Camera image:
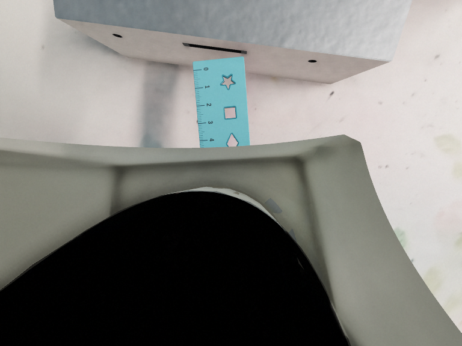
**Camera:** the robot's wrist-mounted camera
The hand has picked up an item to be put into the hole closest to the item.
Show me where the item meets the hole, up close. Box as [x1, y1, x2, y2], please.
[130, 0, 310, 180]
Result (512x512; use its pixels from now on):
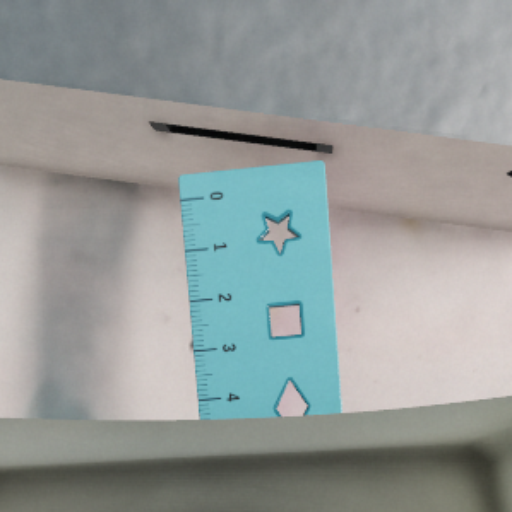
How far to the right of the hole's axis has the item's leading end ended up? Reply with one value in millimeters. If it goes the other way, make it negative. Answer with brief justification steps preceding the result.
Leading end at (251, 169), hole at (242, 137)
Gap along the axis ≈ 8.4 mm
Pushed straight in, it lands at (255, 121)
Its miss has a component of 12.0 px right
Scale that way ≈ 4.94 px/mm
Offset = 12.0 / 4.94 = 2.4 mm
Final answer: 2.4
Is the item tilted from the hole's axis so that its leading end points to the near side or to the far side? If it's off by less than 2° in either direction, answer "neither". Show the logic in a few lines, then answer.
If it were straight, the item would be seen about 76° from end-on
It's seen about 62° from end-on
Its tail end leans 76 - 62 = 14° to the near side, so its leading end points to the far side
Final answer: far side
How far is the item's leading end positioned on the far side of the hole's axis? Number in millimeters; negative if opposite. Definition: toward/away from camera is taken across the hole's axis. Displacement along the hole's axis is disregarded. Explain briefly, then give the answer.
Leading end at (251, 169), hole at (242, 137)
Gap along the axis ≈ 8.4 mm
Pushed straight in, it lands at (255, 121)
Its miss has a component of 18.7 px to the near side
Scale that way ≈ 1.75 px/mm
Offset = 18.7 / 1.75 = 10.7 mm
Final answer: -10.7
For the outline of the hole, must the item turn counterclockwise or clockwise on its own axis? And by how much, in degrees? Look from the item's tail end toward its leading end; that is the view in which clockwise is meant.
0°
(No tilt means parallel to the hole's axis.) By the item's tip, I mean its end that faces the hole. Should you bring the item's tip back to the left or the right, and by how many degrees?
The right, 10°
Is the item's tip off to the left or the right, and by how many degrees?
The left, 10°
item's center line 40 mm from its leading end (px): (267, 370)
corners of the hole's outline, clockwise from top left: (165, 124), (316, 143), (316, 151), (170, 131)
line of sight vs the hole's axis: 73°
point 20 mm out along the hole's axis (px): (233, 238)
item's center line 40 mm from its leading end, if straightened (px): (232, 371)
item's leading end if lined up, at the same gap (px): (238, 181)
